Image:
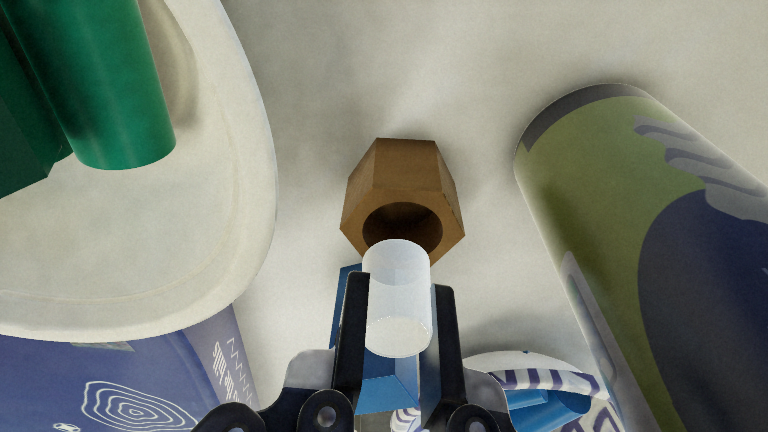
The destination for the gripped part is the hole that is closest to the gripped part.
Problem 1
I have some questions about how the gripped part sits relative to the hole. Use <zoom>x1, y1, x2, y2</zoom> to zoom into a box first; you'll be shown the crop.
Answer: <zoom>280, 130, 510, 360</zoom>
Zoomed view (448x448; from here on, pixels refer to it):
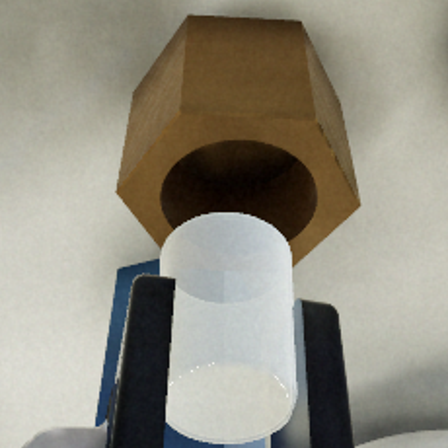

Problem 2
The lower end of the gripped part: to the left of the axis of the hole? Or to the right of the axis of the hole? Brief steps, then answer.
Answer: Leading end at (225, 261), hole at (238, 201)
Gap along the axis ≈ 1.4 mm
Pushed straight in, it lands at (225, 255)
Its miss has a component of 13.0 px to the left
Scale that way ≈ 5.48 px/mm
Offset = 13.0 / 5.48 = 2.4 mm
Answer: Left

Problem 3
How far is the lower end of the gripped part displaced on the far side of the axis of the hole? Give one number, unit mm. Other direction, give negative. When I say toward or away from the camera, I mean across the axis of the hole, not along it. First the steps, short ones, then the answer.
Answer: Leading end at (225, 261), hole at (238, 201)
Gap along the axis ≈ 1.4 mm
Pushed straight in, it lands at (225, 255)
Its miss has a component of 54.4 px further from the camera
Scale that way ≈ 3.85 px/mm
Offset = 54.4 / 3.85 = 14.1 mm
Answer: 14.1

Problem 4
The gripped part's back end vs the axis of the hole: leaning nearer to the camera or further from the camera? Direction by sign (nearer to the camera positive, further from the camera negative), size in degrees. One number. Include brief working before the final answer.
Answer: Leading end at (225, 261)
30 mm back along its center line: (226, 398)
If it were straight, that would be at (224, 405)
The difference has a component of 6.7 px nearer to the camera
At about 3.52 px/mm, that's 6.7 / 3.52 = 1.9 mm
Its back end leans asin(1.9 / 30) = 4° that way, so its leading end points further from the camera
Answer: 4

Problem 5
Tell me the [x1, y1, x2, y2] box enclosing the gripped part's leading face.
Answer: [160, 211, 291, 305]

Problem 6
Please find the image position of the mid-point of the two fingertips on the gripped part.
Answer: (226, 318)

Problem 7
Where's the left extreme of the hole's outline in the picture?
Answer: (160, 201)

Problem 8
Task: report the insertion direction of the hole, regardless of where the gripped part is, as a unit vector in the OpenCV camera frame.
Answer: [0.03, -0.65, 0.76]

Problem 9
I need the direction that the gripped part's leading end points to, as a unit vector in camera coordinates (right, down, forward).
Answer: [0.02, -0.60, 0.80]

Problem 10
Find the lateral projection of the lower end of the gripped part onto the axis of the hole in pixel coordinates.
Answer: (238, 206)

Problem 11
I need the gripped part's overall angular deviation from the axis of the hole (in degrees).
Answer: 4°
